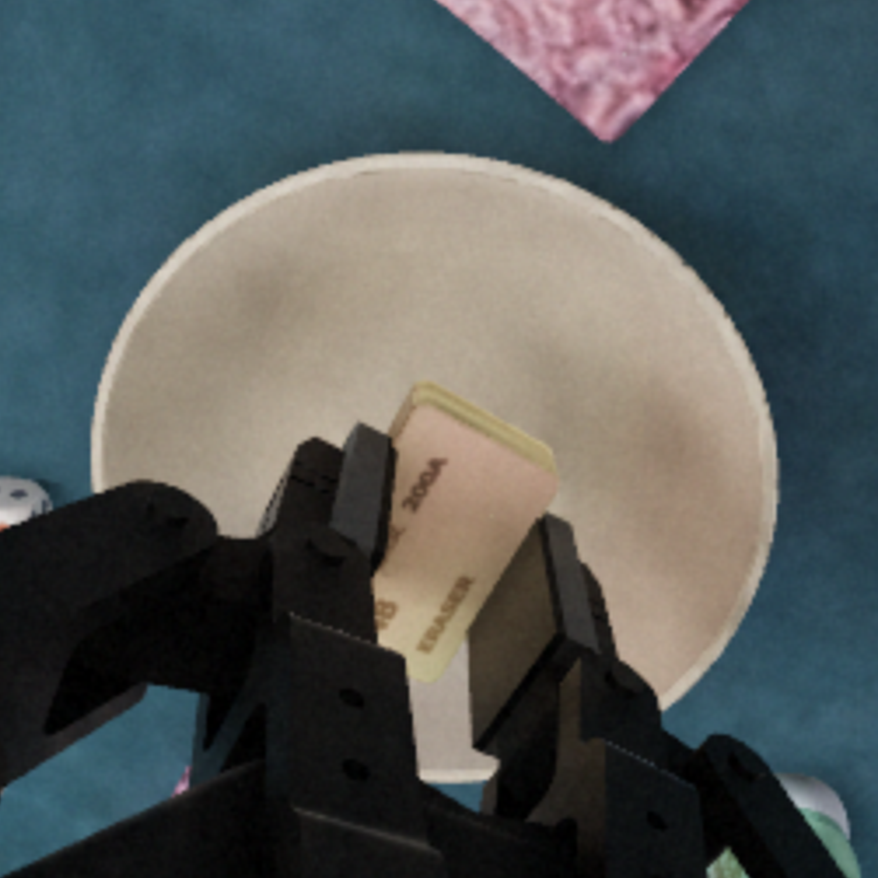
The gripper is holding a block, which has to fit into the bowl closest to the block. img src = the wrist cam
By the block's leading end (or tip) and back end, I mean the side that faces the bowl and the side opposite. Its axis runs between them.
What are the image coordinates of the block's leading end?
(426, 519)
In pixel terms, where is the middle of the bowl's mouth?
(424, 510)
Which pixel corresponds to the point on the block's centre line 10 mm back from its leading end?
(427, 546)
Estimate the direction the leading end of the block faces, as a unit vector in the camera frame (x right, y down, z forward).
[0.01, -0.49, 0.87]
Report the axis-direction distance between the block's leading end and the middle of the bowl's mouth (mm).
2.4 mm
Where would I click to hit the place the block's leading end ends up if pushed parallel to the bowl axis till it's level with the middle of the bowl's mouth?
(427, 512)
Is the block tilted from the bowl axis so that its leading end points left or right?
Left
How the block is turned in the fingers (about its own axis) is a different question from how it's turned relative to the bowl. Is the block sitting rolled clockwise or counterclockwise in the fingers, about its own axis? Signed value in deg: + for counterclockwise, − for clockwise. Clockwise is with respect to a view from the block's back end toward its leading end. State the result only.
0
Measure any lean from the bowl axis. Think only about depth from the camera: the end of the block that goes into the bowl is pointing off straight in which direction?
Away from the camera
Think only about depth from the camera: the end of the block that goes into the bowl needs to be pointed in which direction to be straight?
Toward the camera
